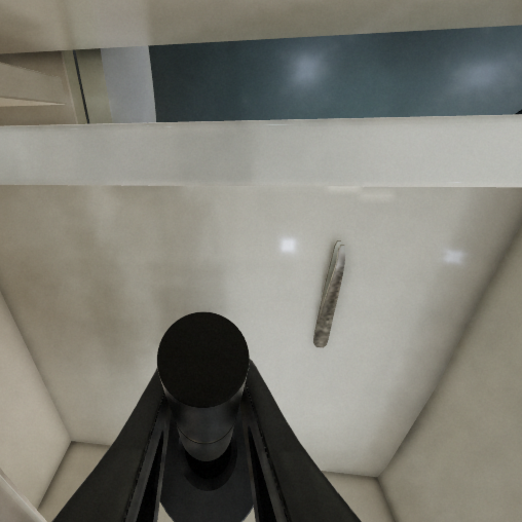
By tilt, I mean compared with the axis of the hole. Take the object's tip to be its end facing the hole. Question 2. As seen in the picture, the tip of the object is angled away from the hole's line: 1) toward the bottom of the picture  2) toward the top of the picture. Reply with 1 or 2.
1
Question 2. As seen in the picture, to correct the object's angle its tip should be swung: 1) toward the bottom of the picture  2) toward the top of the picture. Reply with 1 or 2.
2
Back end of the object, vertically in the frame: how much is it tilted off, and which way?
10°, up
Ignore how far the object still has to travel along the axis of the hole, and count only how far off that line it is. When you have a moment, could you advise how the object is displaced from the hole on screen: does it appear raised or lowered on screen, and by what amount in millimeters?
Raised, 8 mm
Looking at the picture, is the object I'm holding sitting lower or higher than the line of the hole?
higher
